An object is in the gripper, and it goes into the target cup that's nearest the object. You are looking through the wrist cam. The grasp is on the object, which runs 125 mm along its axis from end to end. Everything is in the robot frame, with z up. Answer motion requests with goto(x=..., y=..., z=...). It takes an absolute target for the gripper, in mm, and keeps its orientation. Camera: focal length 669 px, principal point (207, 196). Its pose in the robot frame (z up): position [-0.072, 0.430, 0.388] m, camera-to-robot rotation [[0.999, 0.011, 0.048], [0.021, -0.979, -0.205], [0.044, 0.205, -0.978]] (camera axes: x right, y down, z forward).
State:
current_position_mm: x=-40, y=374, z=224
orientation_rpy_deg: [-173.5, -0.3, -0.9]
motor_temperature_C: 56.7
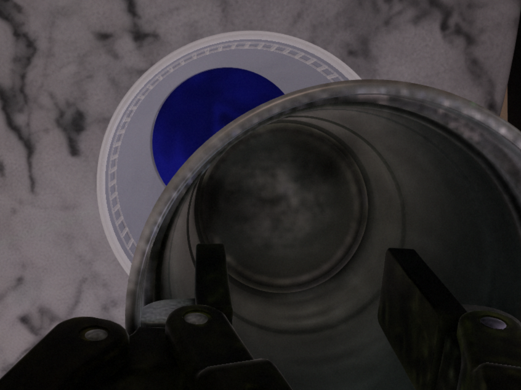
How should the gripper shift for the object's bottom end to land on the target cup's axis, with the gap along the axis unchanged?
goto(x=-53, y=381, z=224)
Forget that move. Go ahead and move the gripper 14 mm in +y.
goto(x=-40, y=388, z=224)
